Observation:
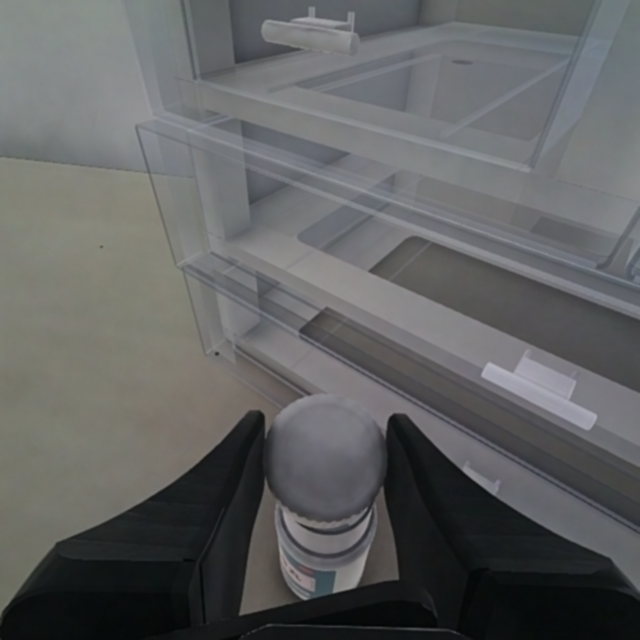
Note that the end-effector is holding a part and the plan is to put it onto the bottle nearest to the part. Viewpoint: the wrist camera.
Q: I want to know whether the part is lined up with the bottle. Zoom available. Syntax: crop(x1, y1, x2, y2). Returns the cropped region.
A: crop(190, 390, 420, 620)
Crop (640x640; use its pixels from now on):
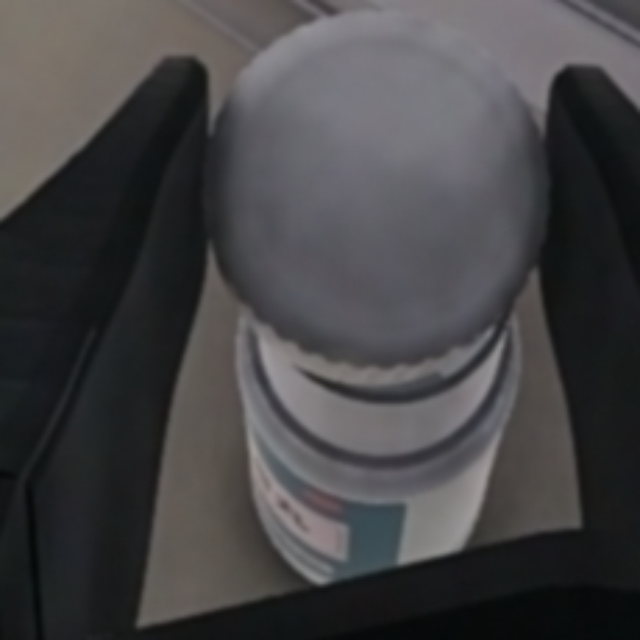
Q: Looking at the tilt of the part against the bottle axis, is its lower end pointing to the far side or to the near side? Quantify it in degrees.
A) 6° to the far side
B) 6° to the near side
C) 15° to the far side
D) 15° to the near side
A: C
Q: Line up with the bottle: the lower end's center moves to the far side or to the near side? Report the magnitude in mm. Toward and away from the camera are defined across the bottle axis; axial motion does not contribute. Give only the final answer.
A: near side, 3 mm
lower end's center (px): [369, 212]
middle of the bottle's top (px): [385, 264]
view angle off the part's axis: 12°
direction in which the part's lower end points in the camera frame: [-0.04, 0.53, 0.85]
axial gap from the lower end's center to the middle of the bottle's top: 7 mm
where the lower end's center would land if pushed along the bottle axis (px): [367, 241]
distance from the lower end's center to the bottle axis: 3 mm
